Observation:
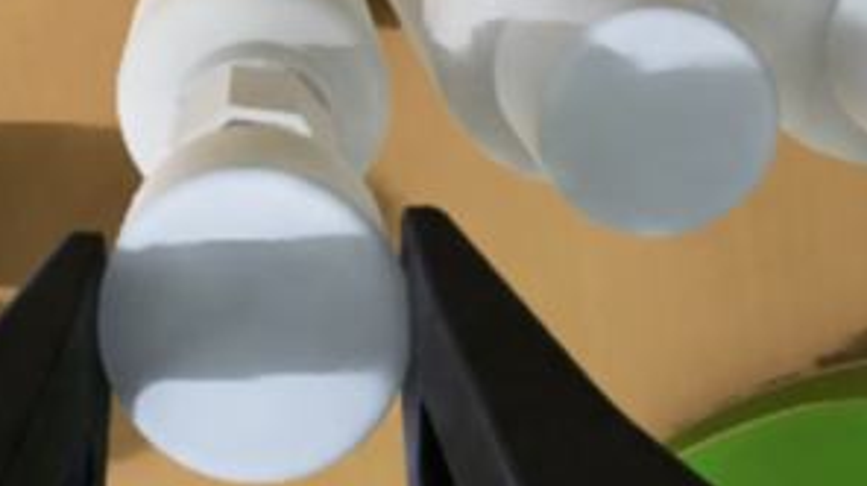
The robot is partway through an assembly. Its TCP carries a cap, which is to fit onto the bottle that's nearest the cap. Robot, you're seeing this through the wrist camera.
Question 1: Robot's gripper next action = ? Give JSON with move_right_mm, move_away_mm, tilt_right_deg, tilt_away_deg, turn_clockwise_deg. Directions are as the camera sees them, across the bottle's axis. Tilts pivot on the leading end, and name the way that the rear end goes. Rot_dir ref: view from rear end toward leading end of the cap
{"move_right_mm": 0.1, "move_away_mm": 3.0, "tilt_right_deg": 0, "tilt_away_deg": 13, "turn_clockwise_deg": 0}
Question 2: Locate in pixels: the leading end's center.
[254, 258]
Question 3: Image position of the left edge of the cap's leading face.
[120, 258]
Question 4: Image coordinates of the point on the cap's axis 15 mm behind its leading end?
[253, 300]
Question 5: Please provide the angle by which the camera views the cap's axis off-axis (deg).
13.1
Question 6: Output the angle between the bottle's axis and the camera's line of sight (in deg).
23.5
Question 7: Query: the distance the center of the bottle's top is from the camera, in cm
15.3 cm
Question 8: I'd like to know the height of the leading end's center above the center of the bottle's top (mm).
22.8
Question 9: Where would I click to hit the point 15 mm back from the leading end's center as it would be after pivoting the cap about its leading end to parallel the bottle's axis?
[255, 340]
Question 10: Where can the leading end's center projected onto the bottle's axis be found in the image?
[256, 288]
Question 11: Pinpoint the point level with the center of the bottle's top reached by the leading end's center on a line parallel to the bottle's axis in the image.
[252, 164]
